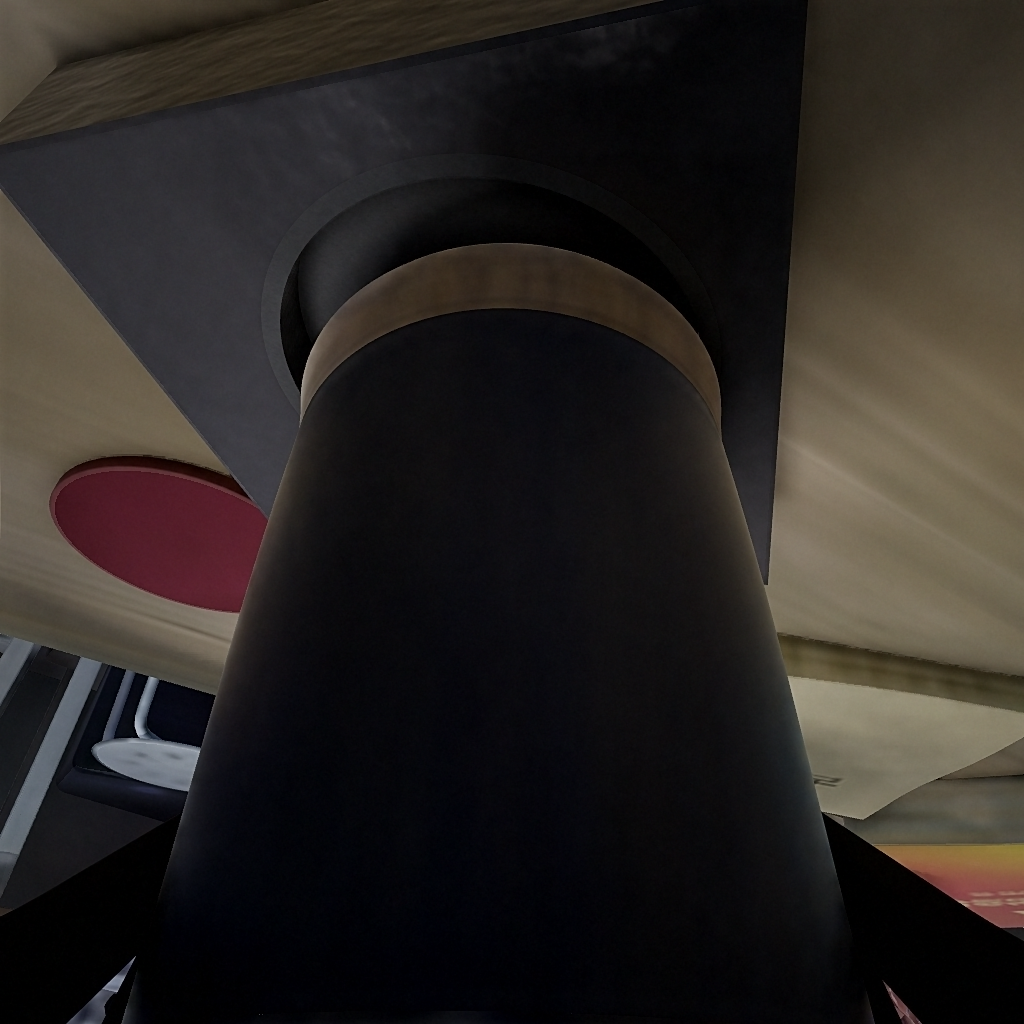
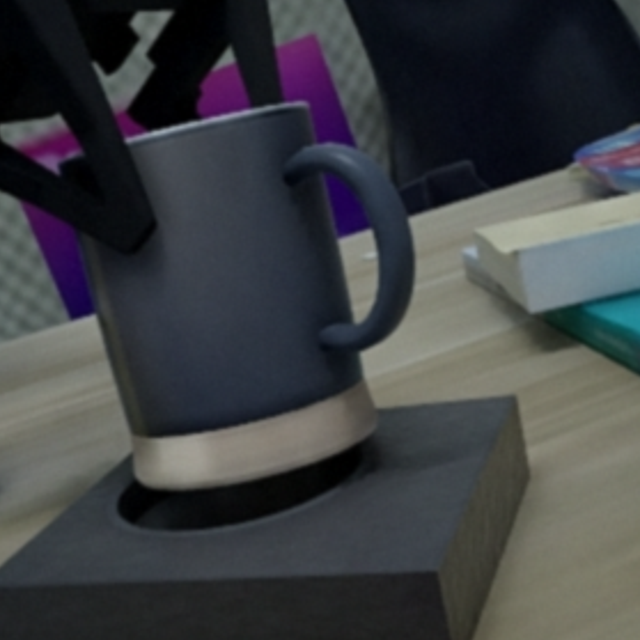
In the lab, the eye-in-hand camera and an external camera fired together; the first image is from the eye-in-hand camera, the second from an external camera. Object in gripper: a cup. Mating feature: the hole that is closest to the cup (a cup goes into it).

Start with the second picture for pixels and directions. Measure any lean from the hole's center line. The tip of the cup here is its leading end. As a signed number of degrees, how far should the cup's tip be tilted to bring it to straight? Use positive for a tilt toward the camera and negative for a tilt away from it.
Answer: -6°

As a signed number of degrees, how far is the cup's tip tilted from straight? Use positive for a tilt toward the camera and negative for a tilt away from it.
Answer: +6°

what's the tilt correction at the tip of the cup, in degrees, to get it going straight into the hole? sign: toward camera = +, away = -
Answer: -6°

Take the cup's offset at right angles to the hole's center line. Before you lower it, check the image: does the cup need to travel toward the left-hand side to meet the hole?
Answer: Yes
